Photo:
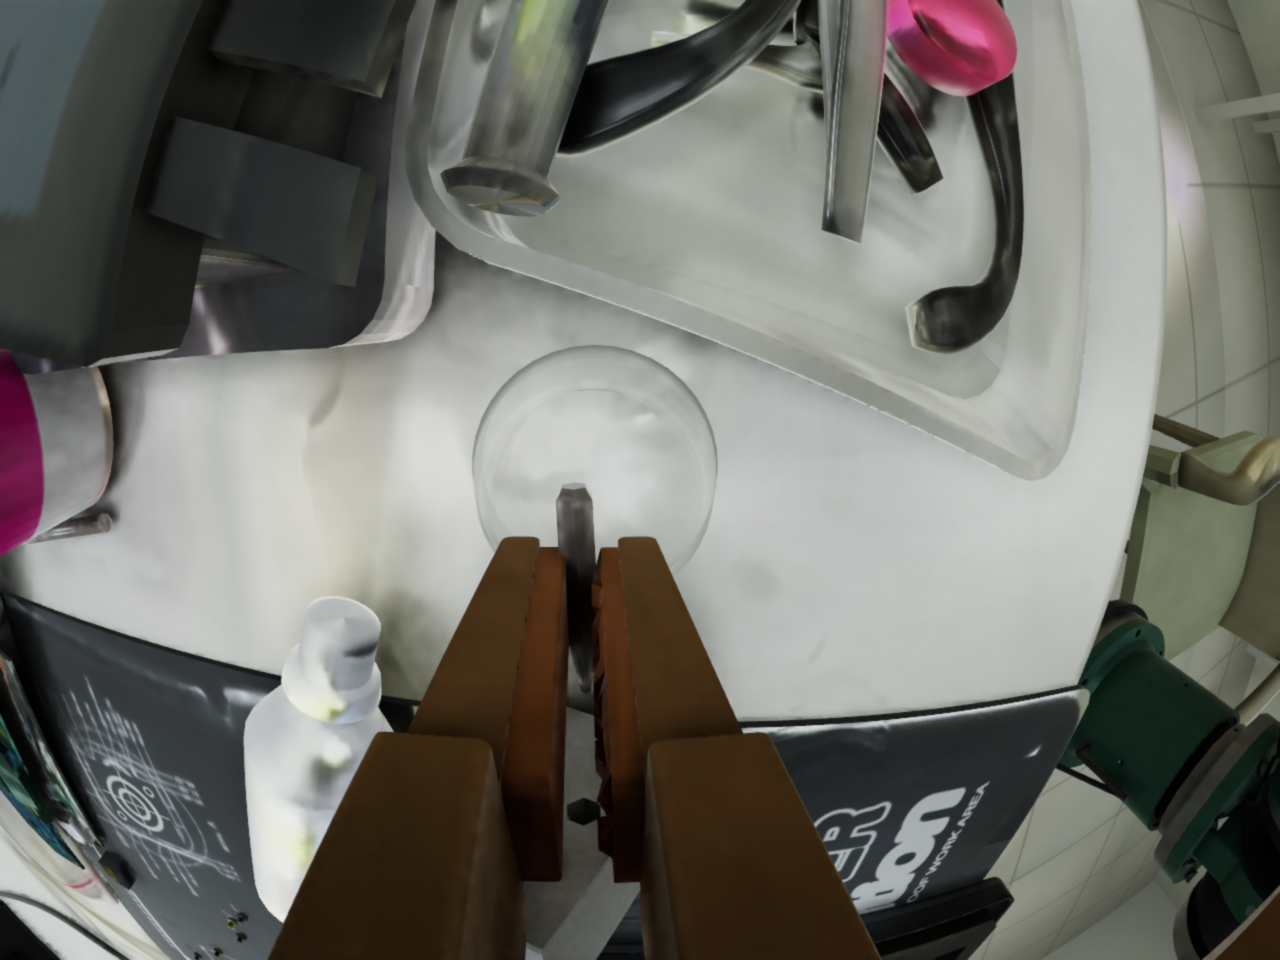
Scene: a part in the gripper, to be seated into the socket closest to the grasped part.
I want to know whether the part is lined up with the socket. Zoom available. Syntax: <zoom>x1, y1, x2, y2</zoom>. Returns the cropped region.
<zoom>280, 330, 850, 900</zoom>
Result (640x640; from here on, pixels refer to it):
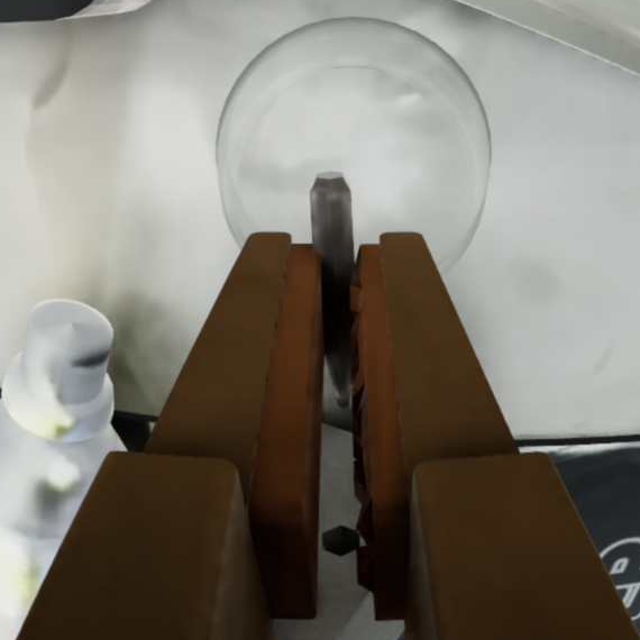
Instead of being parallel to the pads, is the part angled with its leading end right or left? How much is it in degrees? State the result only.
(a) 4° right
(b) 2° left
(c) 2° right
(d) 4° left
c
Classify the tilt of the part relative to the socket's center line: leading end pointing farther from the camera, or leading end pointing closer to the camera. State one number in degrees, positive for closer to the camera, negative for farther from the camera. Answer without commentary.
0
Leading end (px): [343, 404]
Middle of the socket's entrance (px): [340, 540]
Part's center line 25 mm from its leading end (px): [330, 188]
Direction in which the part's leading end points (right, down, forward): [0.01, 0.96, 0.26]
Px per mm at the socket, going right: 7.7
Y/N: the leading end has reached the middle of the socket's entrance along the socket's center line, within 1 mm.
No
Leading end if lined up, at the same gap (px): [329, 405]
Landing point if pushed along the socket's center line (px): [353, 539]
